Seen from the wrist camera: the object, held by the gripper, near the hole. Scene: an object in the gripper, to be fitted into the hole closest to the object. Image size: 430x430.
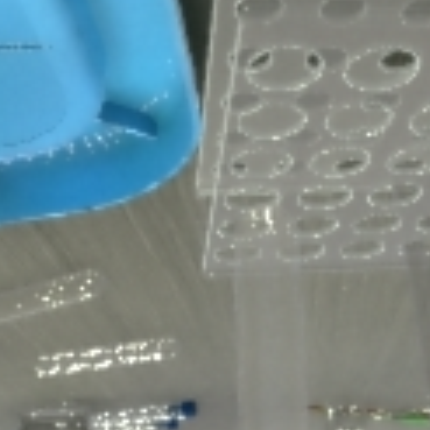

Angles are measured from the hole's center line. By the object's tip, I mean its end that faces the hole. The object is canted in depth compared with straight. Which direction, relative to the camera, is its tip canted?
Toward the camera
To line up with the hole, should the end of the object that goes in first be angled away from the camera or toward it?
away
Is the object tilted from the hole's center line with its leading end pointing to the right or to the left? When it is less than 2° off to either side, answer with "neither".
Right
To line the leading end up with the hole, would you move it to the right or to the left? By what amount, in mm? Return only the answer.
Right, 6.2 mm
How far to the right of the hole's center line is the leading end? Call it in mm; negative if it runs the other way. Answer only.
-6.2
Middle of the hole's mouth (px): x=285, y=70
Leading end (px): x=265, y=203
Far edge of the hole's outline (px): x=286, y=90
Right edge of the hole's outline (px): x=322, y=66
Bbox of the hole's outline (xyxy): [248, 49, 322, 90]
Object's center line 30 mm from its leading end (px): x=271, y=372
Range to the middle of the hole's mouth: 16.2 cm
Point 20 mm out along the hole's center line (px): x=296, y=168
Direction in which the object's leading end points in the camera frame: [-0.04, -0.99, 0.09]
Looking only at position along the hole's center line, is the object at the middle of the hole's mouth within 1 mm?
No
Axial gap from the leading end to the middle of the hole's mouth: 25.9 mm
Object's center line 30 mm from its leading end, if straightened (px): x=282, y=367
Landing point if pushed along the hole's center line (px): x=251, y=74
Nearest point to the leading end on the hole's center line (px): x=300, y=199
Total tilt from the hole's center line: 11°
